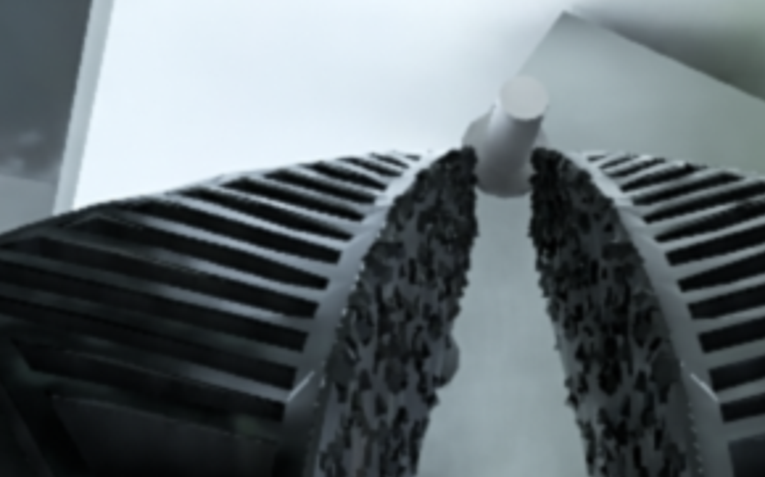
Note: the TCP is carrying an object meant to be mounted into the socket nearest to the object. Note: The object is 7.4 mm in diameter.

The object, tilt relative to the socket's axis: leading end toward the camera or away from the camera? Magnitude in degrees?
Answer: 14° away
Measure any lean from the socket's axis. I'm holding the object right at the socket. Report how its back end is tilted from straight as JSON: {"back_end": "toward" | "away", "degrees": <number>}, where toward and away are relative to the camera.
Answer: {"back_end": "toward", "degrees": 14}
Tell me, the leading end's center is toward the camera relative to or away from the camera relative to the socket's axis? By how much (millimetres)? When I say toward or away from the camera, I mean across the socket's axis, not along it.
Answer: 2.0 mm away
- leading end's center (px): (502, 162)
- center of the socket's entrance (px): (415, 354)
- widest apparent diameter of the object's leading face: 91 px
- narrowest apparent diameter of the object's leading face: 79 px
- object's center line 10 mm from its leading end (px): (521, 103)
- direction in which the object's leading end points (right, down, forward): [-0.17, 0.51, 0.85]
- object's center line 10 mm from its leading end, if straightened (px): (521, 77)
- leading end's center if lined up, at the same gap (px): (450, 170)
